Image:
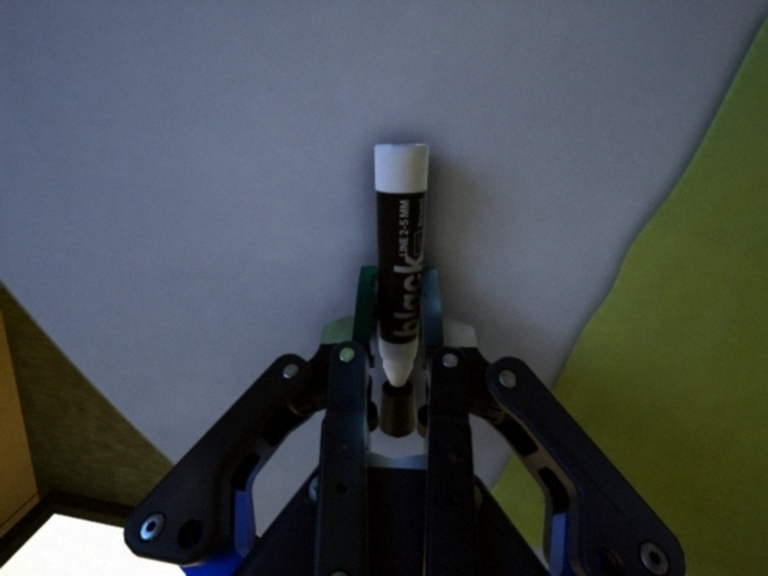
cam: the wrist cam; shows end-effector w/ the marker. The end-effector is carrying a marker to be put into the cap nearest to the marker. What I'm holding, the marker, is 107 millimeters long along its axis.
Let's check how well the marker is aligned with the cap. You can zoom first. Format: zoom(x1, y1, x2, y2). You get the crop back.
zoom(300, 290, 450, 440)
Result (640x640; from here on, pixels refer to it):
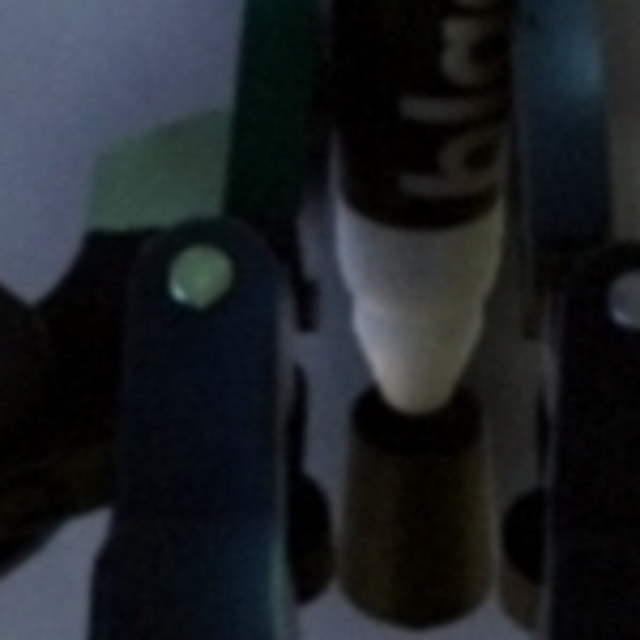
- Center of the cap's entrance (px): [416, 416]
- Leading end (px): [416, 388]
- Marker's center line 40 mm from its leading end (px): [421, 89]
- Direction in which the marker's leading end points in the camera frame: [0.01, 0.90, 0.43]
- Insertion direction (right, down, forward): [0.01, 0.93, 0.36]
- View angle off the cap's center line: 52 degrees
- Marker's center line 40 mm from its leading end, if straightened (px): [420, 75]
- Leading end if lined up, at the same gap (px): [417, 397]
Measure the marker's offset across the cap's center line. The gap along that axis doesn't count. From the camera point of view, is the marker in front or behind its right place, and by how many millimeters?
Behind, 1.6 mm
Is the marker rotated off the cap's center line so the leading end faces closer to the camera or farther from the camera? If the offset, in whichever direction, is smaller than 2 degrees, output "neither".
Farther
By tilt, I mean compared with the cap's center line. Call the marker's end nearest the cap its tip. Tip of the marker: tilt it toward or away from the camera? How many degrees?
Toward, 4°
